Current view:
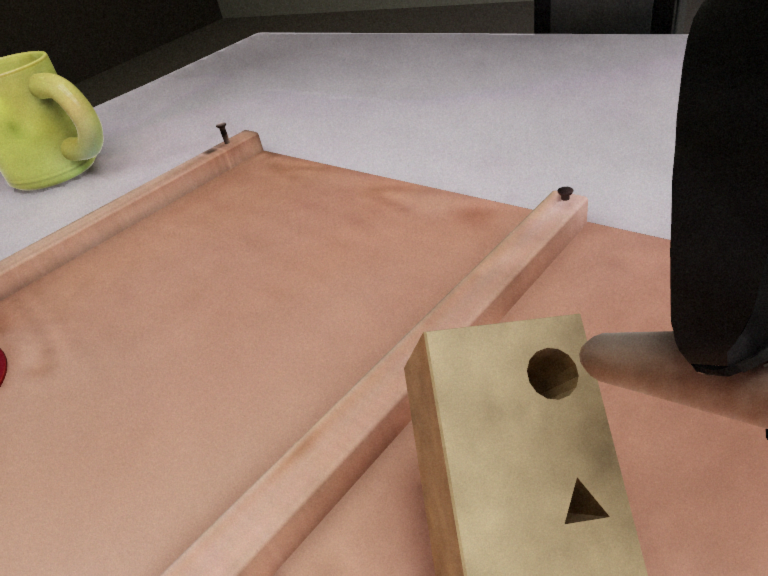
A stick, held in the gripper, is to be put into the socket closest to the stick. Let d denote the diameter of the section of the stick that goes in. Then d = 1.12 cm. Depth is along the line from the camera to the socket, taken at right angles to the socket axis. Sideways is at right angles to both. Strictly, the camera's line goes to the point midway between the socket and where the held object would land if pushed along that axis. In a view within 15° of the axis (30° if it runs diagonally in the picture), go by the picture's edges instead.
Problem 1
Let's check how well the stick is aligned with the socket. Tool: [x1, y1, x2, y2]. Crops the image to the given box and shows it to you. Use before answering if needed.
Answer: [468, 230, 768, 530]
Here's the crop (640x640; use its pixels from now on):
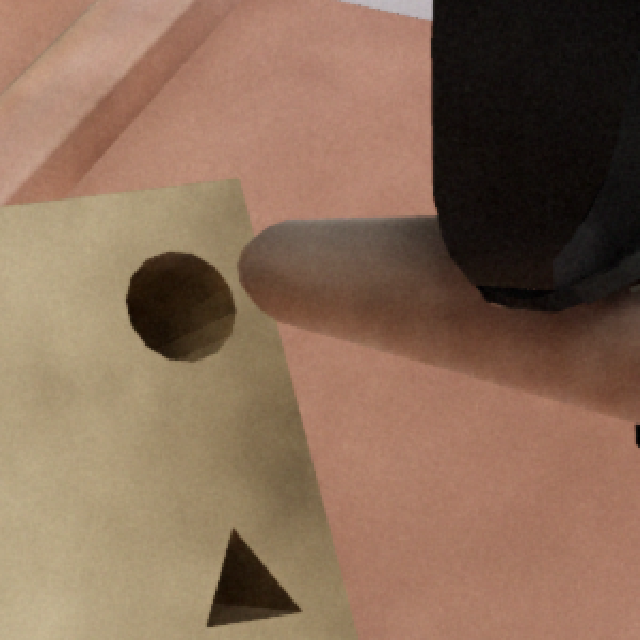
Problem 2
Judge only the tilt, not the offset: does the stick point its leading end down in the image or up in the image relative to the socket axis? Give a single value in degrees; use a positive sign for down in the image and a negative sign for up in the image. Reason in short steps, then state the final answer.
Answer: Leading end at (271, 269)
20 mm back along its center line: (408, 286)
If it were straight, that would be at (388, 208)
The difference has a component of 78.8 px down in the image
At about 14.69 px/mm, that's 78.8 / 14.69 = 5.4 mm
Its tail end leans asin(5.4 / 20) = 16° that way, so its leading end points up in the image
Final answer: -16
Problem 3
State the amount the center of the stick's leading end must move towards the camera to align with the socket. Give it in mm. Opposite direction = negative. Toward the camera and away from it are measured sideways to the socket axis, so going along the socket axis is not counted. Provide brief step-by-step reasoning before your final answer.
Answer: Leading end at (271, 269), socket at (180, 305)
Gap along the axis ≈ 26.4 mm
Pushed straight in, it lands at (168, 322)
Its miss has a component of 19.5 px towards the camera
Scale that way ≈ 8.7 px/mm
Offset = 19.5 / 8.7 = 2.2 mm
Final answer: -2.2
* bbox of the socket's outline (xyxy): [126, 251, 235, 362]
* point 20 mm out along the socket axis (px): (256, 264)
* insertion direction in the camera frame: [-0.08, 0.33, 0.94]
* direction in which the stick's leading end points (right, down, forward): [-0.12, 0.06, 0.99]
